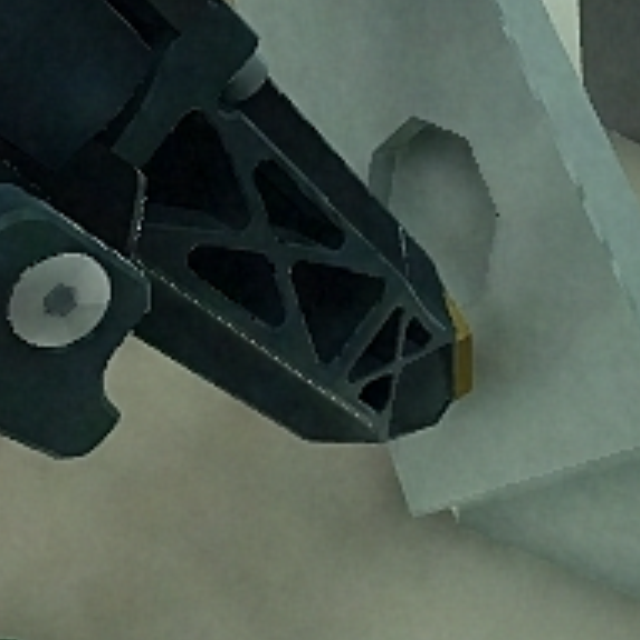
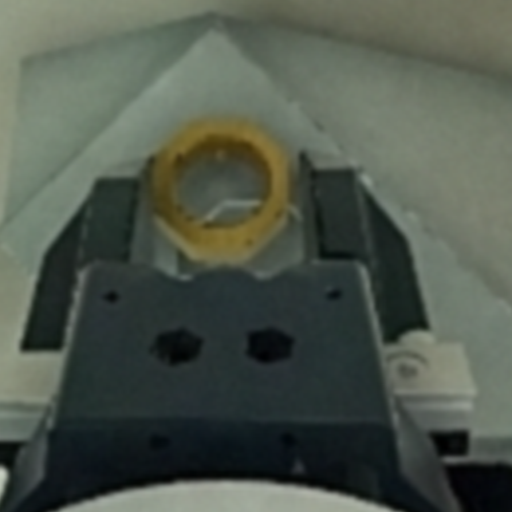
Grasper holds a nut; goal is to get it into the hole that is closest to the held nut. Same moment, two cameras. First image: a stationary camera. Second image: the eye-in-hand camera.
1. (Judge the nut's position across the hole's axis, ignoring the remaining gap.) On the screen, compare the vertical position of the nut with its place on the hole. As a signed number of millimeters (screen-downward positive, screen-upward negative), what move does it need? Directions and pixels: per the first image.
-18 mm
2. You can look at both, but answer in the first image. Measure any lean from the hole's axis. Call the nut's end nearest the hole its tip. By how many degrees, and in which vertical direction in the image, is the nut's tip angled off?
13° up
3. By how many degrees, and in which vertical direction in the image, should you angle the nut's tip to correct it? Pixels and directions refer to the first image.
13° down
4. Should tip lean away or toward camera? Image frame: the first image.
away
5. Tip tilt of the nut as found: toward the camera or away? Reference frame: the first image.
As found, the tip is tilted 6° toward the camera.
